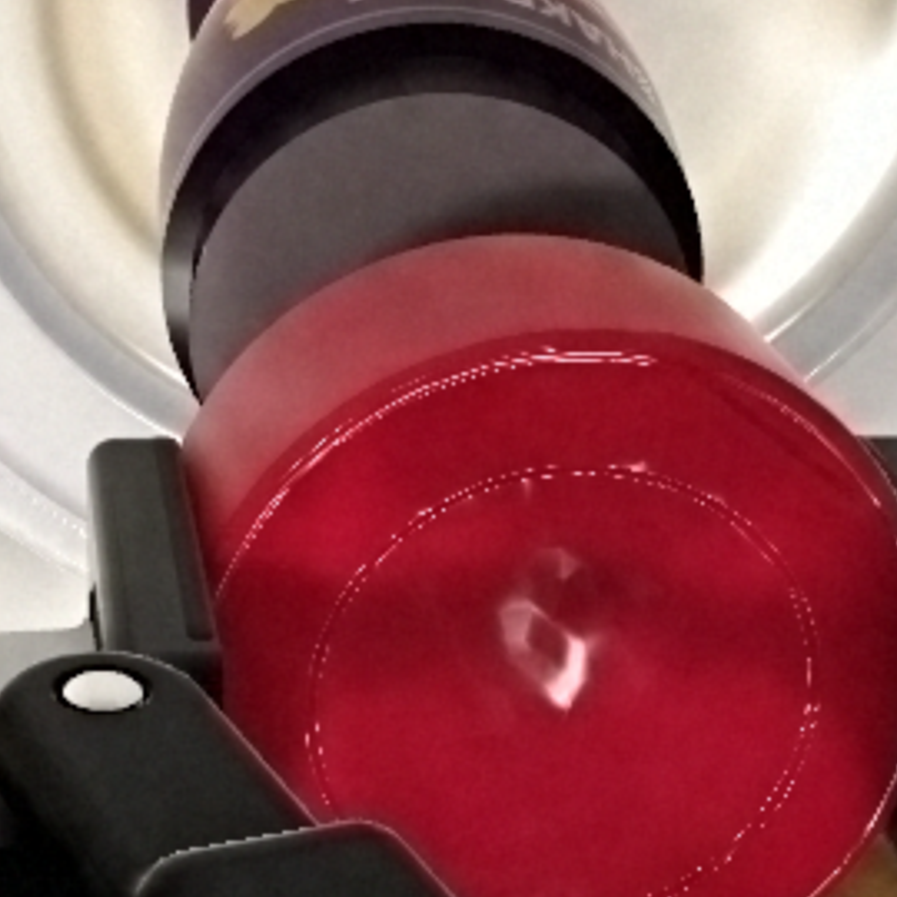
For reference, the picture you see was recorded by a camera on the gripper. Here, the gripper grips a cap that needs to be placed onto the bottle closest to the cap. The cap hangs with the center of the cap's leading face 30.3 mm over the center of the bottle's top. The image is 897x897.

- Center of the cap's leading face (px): (494, 557)
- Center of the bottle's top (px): (438, 332)
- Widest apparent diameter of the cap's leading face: 688 px
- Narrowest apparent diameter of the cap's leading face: 611 px
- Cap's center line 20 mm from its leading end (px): (559, 695)
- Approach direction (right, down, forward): [0.08, -0.34, 0.94]
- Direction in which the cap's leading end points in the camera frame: [-0.03, -0.30, 0.95]
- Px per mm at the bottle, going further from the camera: 10.9
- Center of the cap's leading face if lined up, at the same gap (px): (468, 499)
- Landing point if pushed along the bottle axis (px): (460, 383)

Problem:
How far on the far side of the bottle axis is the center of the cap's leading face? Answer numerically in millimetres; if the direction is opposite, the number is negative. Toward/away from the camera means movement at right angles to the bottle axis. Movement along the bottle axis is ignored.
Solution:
5.0

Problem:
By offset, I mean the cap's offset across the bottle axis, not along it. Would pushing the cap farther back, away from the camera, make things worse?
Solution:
Yes

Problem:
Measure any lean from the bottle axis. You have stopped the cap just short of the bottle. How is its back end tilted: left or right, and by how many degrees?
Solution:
Right, 7.0°

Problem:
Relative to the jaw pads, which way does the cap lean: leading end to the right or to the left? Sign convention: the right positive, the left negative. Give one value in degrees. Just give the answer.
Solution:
-0.6
